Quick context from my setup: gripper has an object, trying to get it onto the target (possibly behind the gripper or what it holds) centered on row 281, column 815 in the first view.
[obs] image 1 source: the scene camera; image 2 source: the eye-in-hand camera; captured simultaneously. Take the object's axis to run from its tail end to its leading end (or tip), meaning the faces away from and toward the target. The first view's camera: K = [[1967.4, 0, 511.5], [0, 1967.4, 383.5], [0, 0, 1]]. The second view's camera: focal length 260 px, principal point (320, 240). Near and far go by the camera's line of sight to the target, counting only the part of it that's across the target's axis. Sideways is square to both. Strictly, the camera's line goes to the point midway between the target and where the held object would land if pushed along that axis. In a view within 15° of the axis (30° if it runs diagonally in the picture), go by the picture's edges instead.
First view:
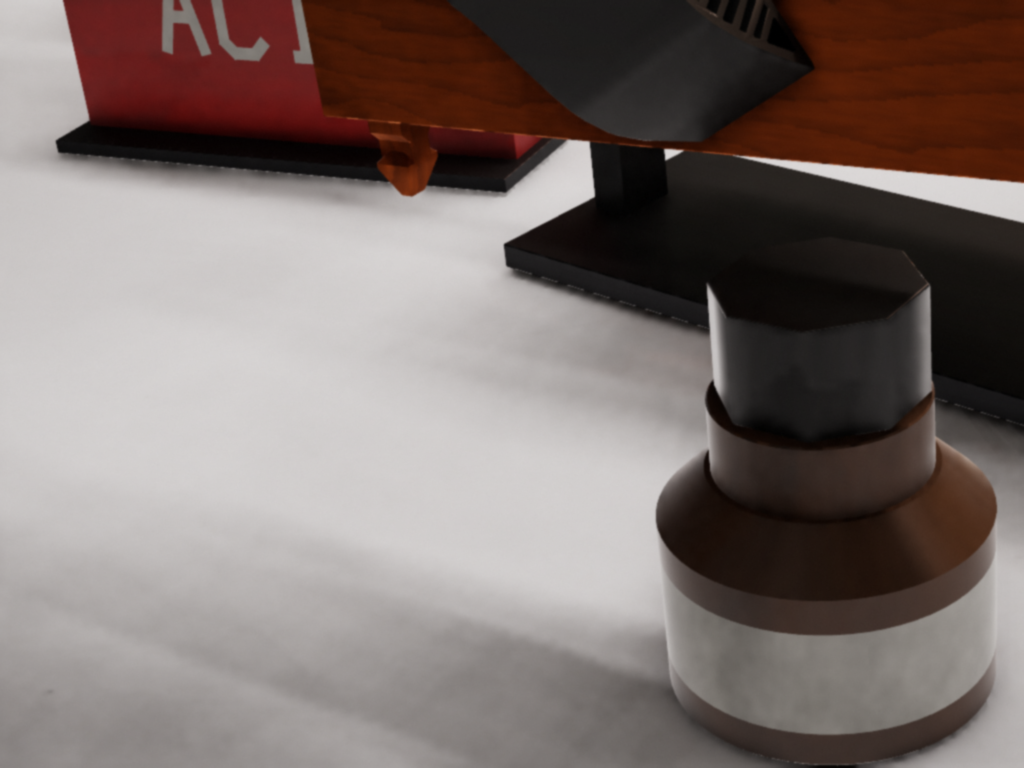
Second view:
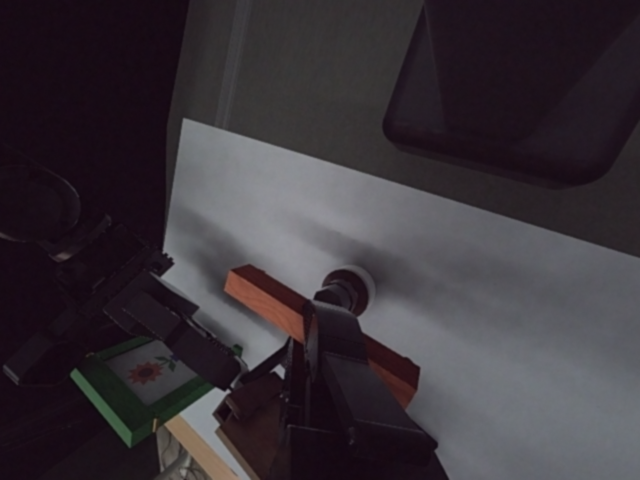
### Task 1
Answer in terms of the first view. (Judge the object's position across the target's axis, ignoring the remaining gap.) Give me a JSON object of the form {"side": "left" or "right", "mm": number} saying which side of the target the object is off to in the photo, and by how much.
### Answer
{"side": "left", "mm": 4.0}
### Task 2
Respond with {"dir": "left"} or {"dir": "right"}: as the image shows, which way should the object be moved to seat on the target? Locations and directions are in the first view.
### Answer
{"dir": "right"}
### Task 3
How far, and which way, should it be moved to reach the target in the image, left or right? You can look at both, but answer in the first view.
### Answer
4.0 mm right
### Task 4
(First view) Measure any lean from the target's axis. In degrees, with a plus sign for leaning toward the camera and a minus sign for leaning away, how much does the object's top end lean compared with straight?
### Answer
-2°
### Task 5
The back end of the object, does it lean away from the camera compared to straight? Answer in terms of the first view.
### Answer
Yes
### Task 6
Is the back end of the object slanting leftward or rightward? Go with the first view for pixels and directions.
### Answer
It slants leftward.
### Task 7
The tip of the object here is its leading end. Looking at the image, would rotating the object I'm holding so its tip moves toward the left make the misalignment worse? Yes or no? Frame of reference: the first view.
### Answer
No
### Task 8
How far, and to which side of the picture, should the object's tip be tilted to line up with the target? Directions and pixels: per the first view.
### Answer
2° to the left
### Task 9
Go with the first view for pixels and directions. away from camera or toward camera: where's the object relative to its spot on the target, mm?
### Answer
away from camera, 2.1 mm
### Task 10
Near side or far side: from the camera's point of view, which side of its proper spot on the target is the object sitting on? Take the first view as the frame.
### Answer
Far side
